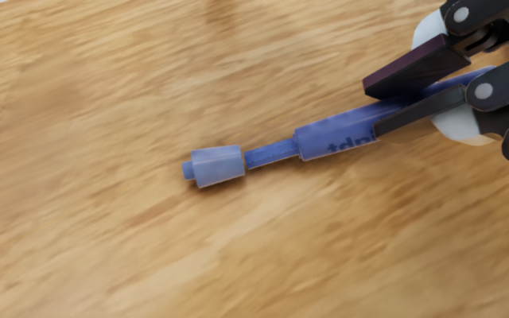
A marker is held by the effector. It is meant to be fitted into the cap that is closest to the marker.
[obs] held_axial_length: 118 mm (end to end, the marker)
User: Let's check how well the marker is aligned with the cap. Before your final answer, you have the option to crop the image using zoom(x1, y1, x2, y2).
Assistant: zoom(200, 110, 300, 210)
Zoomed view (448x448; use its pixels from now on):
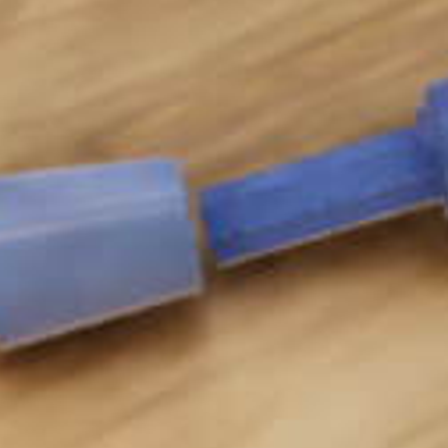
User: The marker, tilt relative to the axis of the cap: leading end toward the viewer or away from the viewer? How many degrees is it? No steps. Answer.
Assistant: away, 10°
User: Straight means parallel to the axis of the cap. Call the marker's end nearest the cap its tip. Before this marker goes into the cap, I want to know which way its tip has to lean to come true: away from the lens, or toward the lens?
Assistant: Toward the lens
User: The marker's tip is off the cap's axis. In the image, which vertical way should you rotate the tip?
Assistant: Up
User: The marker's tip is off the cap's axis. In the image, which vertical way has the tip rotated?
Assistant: Down
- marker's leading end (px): (209, 229)
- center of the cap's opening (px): (189, 222)
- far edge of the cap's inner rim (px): (187, 223)
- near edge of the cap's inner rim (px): (191, 222)
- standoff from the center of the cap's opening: 2.1 mm
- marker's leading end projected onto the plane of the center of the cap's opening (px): (190, 233)
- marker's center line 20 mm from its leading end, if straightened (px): (386, 192)
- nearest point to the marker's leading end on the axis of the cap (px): (208, 218)
